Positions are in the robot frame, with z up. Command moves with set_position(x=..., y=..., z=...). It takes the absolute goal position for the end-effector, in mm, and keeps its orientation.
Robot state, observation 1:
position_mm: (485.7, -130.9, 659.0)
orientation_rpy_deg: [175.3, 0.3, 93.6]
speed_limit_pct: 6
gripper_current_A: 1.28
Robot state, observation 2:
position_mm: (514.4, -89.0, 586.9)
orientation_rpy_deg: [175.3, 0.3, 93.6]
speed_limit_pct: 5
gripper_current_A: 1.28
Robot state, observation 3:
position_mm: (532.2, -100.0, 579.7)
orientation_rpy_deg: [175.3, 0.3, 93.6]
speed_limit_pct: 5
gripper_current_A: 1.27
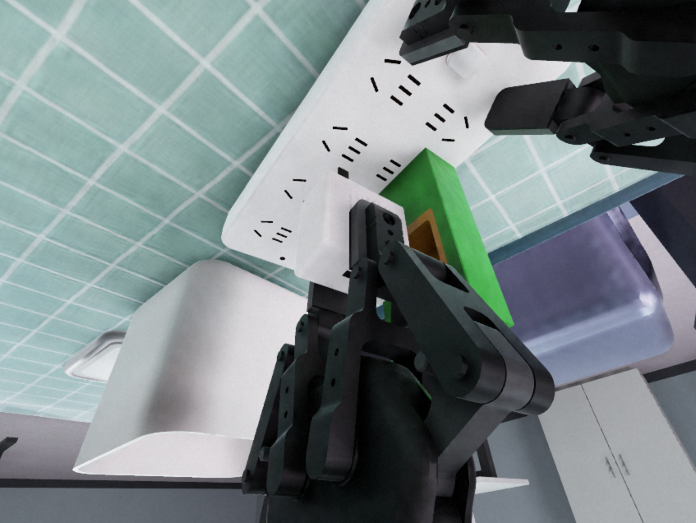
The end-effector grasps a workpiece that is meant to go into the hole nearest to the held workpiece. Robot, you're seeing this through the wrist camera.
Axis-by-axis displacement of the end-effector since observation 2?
(17.8, -11.0, -7.2)
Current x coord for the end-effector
532.2
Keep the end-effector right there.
set_position(x=532.2, y=-100.0, z=579.7)
